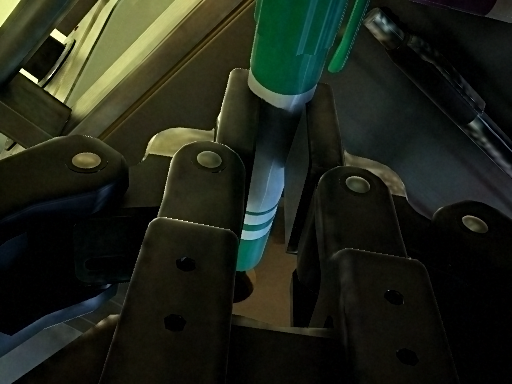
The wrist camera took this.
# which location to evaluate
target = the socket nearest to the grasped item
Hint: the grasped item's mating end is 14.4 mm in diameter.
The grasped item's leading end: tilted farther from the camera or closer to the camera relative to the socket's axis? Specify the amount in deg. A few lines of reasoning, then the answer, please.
If it were straight, the grasped item would be seen about 23° from end-on
It's seen about 26° from end-on
Its back end leans 26 - 23 = 3° farther from the camera, so its leading end points closer to the camera
Final answer: Closer, 3°

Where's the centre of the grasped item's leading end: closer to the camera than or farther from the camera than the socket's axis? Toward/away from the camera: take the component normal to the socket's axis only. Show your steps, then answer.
Leading end at (239, 250), socket at (230, 278)
Gap along the axis ≈ 14.5 mm
Pushed straight in, it lands at (234, 266)
Its miss has a component of 12.4 px farther from the camera
Scale that way ≈ 2.79 px/mm
Offset = 12.4 / 2.79 = 4.4 mm
Final answer: Farther

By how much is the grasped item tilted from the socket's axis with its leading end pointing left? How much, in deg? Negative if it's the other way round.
-1
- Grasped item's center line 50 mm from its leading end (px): (261, 164)
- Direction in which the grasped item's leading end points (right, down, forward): [-0.13, 0.52, 0.85]
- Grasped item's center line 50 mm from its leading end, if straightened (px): (261, 175)
